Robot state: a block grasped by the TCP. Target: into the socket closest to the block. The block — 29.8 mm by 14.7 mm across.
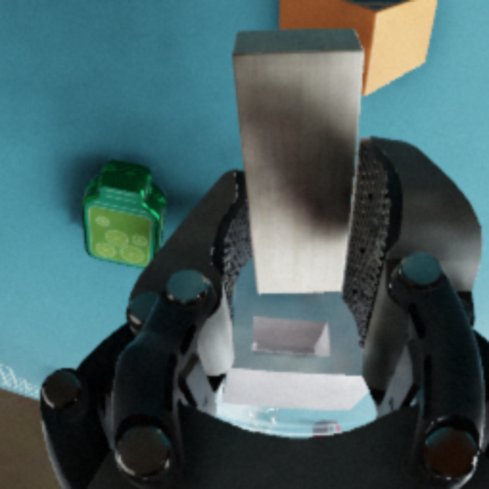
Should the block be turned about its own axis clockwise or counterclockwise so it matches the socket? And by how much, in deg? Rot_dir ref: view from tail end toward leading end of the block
0.8° clockwise
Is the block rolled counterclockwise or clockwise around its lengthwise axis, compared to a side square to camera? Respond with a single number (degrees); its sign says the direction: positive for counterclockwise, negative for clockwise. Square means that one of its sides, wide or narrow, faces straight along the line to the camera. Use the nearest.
2.3
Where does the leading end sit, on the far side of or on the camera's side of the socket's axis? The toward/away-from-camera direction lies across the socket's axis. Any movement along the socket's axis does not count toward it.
far side
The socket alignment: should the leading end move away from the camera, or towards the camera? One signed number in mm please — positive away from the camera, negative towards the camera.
-9.8
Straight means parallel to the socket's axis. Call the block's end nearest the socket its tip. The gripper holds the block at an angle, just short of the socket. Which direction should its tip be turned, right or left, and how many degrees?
Left, 11.6 degrees
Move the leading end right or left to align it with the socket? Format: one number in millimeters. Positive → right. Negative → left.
5.7
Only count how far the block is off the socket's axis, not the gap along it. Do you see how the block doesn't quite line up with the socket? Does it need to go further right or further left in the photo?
It needs to go further right.
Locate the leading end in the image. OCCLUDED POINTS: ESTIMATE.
[298, 277]
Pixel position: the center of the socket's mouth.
[291, 336]
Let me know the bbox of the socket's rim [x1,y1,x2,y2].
[252, 316, 329, 356]
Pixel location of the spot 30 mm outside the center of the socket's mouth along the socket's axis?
[308, 297]
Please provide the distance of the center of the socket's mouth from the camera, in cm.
18.2 cm
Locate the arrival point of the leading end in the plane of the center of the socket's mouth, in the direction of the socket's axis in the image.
[285, 312]
